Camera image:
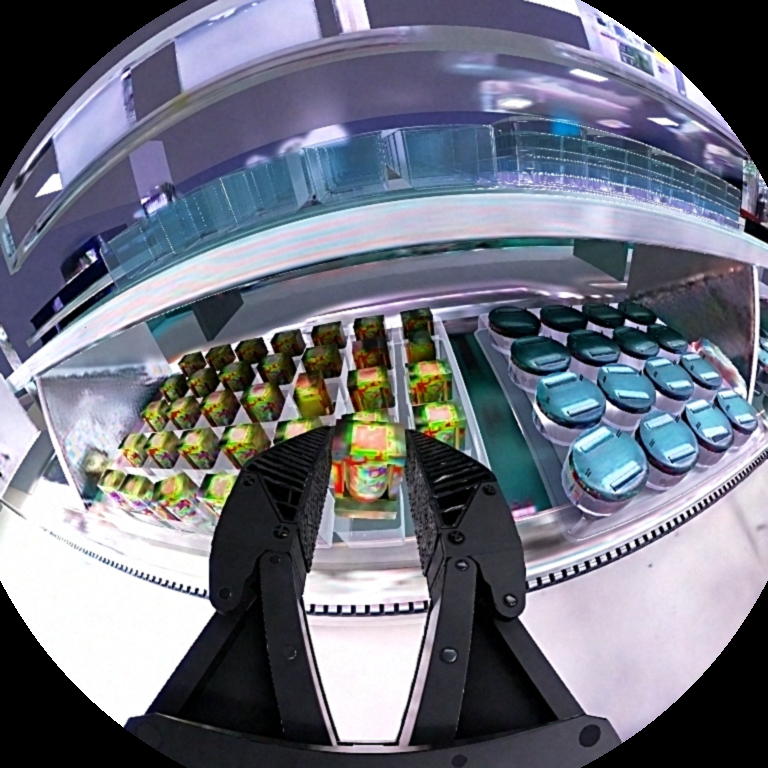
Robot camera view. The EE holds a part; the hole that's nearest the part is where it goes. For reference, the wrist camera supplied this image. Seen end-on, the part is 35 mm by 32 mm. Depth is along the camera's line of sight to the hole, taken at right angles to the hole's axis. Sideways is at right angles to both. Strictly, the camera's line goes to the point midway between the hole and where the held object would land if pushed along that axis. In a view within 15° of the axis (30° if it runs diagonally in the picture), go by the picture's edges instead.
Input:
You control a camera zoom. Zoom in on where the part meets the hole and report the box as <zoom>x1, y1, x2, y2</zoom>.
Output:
<zoom>300, 410, 460, 570</zoom>
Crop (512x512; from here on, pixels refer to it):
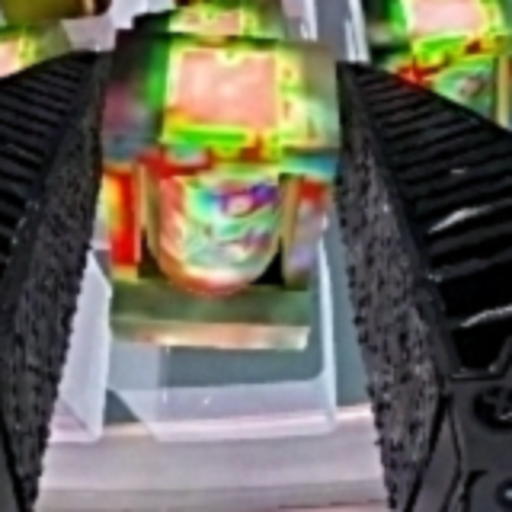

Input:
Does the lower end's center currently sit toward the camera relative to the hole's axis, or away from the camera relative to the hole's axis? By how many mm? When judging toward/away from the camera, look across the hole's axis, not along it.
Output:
away, 0.3 mm

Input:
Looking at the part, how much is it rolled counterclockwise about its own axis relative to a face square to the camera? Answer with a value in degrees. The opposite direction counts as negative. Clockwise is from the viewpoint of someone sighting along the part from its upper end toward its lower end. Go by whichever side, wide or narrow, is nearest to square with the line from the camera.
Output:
1

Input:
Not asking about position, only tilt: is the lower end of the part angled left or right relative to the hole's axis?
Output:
left

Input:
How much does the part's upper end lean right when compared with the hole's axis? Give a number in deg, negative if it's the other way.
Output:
13
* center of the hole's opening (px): [212, 288]
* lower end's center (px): [209, 271]
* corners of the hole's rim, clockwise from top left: [117, 206], [318, 189], [326, 379], [97, 390]
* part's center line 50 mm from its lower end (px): [222, 95]
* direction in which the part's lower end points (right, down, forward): [-0.08, 0.78, 0.62]
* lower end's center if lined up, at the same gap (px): [206, 274]
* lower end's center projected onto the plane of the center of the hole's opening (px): [215, 285]
